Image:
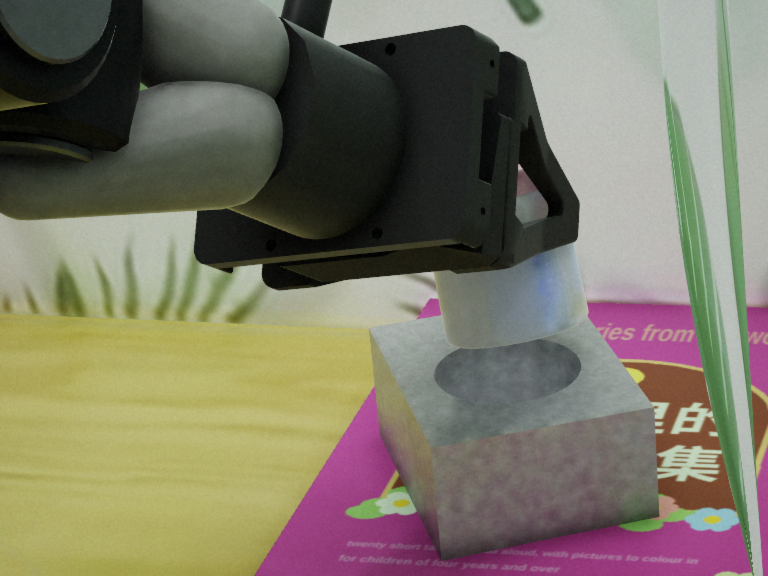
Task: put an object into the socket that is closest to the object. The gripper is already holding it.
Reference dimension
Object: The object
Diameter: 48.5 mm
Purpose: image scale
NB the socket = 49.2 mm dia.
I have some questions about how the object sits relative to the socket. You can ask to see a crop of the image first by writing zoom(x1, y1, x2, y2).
zoom(380, 150, 720, 490)
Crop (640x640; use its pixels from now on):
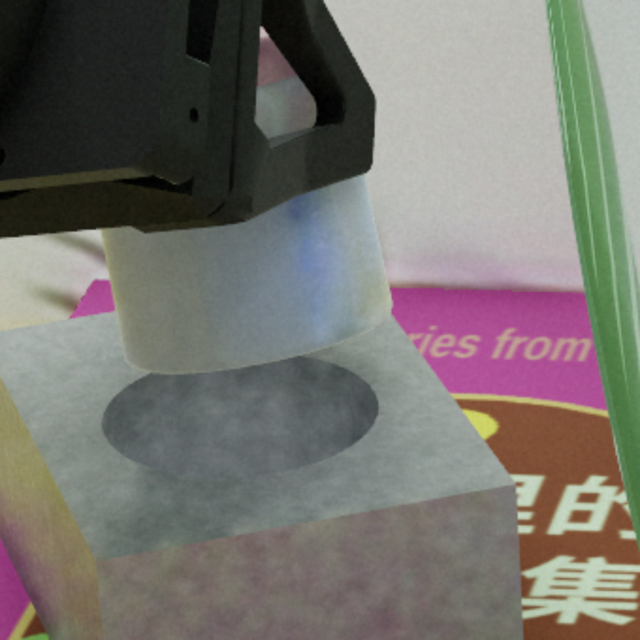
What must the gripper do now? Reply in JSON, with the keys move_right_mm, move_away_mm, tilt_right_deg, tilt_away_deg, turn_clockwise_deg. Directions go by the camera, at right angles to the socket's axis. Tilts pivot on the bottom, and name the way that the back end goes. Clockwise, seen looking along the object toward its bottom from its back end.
{"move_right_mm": -4.5, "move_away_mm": -5.9, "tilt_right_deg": 7, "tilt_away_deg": -14, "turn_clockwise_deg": 0}
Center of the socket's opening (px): (240, 413)
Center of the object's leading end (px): (259, 338)
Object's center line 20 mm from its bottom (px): (237, 229)
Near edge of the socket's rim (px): (244, 477)
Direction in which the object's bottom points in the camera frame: [0.20, 0.96, 0.17]
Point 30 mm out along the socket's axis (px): (228, 260)
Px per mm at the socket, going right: 5.6
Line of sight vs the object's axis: 79 degrees
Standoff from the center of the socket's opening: 12 mm
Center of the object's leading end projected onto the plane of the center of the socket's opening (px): (263, 397)
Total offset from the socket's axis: 7 mm
